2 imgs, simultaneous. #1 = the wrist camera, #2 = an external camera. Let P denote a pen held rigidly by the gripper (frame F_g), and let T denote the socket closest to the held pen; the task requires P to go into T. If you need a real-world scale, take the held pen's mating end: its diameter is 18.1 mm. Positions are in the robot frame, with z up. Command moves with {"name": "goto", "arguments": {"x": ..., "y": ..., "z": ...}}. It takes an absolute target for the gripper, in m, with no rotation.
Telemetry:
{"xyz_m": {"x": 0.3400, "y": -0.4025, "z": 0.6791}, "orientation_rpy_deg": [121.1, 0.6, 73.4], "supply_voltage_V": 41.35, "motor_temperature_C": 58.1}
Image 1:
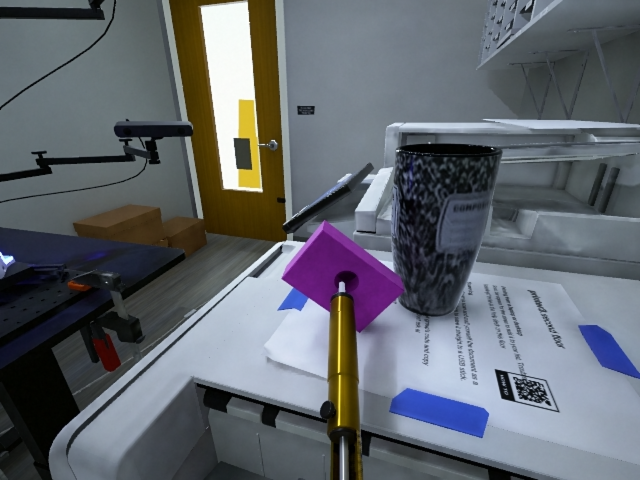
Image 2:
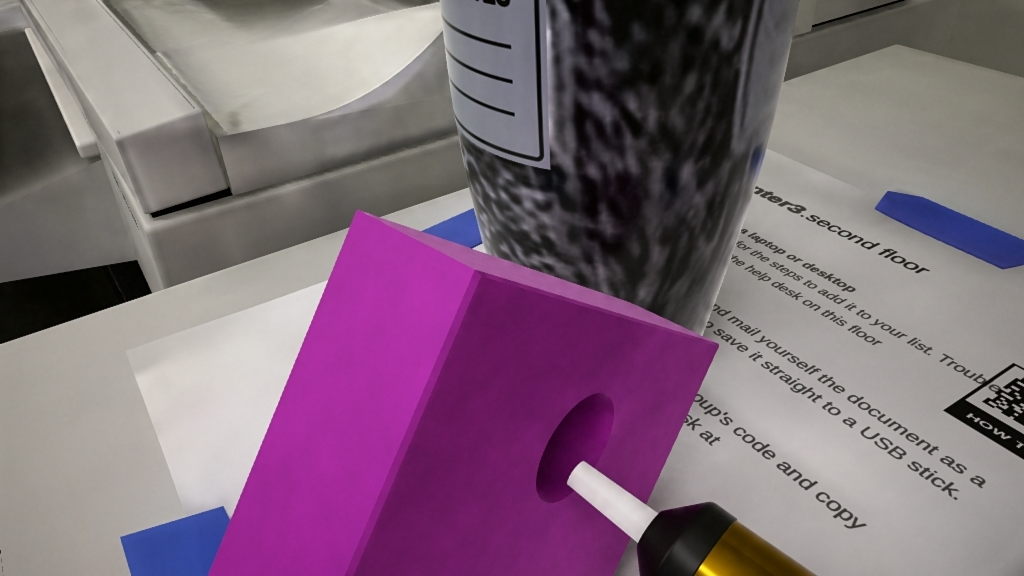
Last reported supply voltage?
41.35 V
